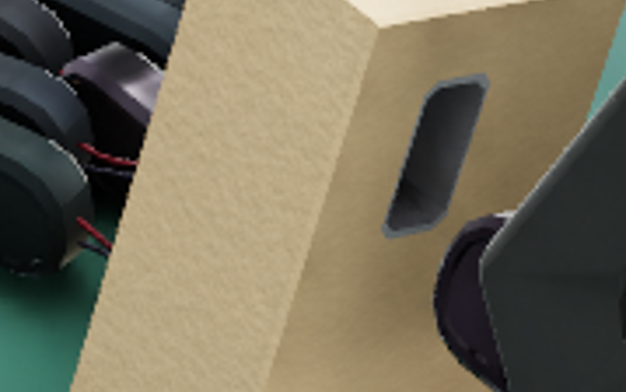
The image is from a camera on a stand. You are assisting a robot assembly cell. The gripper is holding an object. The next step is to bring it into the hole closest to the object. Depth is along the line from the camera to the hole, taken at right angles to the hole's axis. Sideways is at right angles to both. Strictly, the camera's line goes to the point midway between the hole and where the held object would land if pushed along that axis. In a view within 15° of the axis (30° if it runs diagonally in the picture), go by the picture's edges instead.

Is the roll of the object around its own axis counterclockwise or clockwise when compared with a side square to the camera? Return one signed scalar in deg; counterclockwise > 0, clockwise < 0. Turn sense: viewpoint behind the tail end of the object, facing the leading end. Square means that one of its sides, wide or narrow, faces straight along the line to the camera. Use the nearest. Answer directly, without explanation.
26
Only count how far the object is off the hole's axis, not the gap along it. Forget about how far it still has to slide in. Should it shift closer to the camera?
No
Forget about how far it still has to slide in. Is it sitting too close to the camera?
Yes
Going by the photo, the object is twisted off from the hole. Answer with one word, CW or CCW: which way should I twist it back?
CCW
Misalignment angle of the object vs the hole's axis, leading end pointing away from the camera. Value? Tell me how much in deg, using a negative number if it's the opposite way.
0
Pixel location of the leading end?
(460, 256)
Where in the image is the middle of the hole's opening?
(435, 156)
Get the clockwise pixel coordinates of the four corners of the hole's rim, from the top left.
(429, 90), (489, 78), (442, 220), (382, 233)
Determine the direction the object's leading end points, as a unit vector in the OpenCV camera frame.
[-0.66, -0.51, 0.55]
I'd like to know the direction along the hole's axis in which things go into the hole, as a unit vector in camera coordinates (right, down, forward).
[-0.66, -0.51, 0.55]
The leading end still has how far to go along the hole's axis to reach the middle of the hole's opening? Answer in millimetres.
8.6 mm
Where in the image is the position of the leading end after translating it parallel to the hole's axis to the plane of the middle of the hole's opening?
(375, 189)
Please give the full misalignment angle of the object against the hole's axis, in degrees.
0 deg
